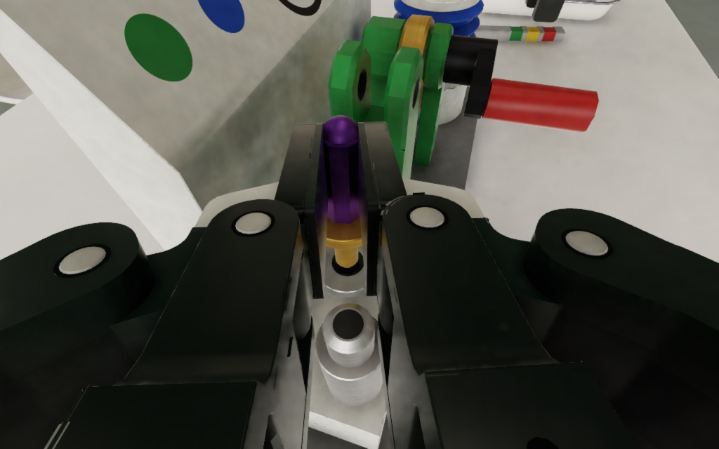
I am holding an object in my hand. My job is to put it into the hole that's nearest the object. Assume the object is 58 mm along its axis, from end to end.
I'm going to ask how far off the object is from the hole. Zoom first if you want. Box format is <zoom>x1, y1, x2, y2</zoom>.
<zoom>270, 190, 420, 340</zoom>
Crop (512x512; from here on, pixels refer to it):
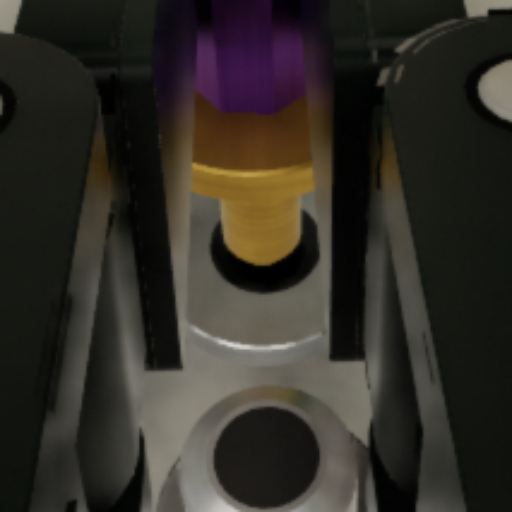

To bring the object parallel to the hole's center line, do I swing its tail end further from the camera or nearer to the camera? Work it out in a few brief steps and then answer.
If it were straight, the object would be seen about 32° from end-on
It's seen about 34° from end-on
Its tail end leans 34 - 32 = 2° further from the camera, so its bottom points nearer to the camera
Final answer: Nearer

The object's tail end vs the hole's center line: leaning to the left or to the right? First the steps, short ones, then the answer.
Bottom at x=262, y=247
30 mm back along its center line: x=252, y=49
If it were straight, that would be at x=243, y=59
The difference has a component of 10.3 px to the right
At about 11.8 px/mm, that's 10.3 / 11.8 = 0.9 mm
Its tail end leans asin(0.9 / 30) = 2° that way, so its bottom points to the left
Final answer: Right

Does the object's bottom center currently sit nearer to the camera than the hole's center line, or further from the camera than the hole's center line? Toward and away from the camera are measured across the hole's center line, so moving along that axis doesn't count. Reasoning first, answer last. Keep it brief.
Bottom at x=262, y=247, hole at x=266, y=244
Gap along the axis ≈ 8.2 mm
Pushed straight in, it lands at x=267, y=286
Its miss has a component of 42.0 px nearer to the camera
Scale that way ≈ 7.72 px/mm
Offset = 42.0 / 7.72 = 5.4 mm
Final answer: Nearer

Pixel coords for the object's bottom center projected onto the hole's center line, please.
x=262, y=203
